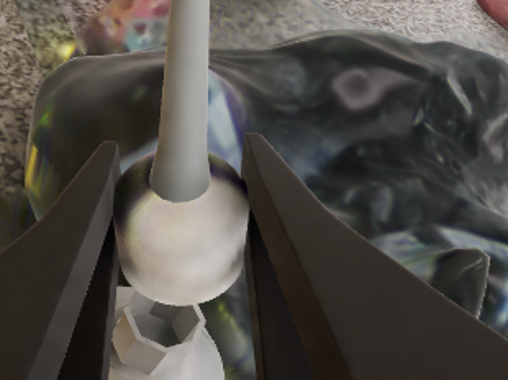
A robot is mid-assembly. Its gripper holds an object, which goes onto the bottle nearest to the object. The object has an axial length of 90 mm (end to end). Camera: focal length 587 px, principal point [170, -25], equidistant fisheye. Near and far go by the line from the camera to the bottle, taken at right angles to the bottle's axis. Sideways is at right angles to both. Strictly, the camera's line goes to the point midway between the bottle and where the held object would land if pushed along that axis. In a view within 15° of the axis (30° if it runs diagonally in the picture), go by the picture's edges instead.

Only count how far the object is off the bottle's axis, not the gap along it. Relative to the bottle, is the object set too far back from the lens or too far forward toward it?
Too far forward toward the lens, 2.5 mm.
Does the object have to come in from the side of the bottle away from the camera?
No
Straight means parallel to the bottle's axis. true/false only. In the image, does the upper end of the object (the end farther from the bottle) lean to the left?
true
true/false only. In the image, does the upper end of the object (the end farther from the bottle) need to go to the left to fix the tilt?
false
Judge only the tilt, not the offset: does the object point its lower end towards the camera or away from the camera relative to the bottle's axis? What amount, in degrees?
away, 9 deg
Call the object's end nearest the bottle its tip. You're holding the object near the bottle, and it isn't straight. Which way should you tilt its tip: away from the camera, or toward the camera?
toward
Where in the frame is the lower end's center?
[181, 253]
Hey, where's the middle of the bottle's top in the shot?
[165, 316]
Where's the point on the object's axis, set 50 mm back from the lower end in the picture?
[177, 56]
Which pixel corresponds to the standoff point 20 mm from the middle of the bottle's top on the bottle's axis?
[193, 274]
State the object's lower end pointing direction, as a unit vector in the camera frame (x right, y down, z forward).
[0.02, 0.88, 0.47]
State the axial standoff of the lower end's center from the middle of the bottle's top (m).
0.0275 m
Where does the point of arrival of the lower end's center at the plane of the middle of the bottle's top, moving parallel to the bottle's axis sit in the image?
[144, 314]
